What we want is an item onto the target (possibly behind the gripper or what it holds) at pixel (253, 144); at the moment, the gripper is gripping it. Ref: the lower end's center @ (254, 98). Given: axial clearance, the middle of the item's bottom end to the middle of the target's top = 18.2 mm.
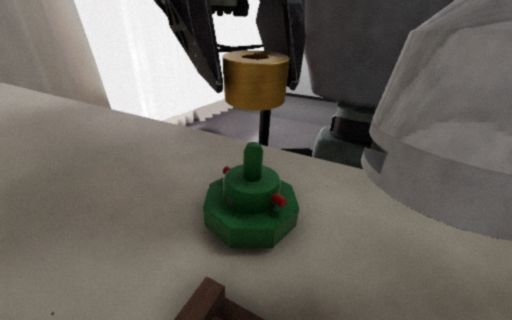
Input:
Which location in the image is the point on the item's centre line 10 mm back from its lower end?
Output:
(255, 74)
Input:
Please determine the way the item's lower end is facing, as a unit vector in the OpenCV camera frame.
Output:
[-0.03, 0.81, 0.58]
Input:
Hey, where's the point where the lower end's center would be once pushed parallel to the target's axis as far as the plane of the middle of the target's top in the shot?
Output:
(253, 137)
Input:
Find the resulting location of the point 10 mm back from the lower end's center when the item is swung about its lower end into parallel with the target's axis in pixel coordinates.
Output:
(255, 74)
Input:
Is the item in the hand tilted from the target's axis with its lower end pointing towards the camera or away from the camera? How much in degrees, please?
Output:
7° away
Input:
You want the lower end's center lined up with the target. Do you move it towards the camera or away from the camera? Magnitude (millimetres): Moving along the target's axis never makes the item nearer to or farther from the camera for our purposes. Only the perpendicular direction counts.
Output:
7 mm towards
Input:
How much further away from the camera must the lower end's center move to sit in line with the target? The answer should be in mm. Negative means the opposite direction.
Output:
-7
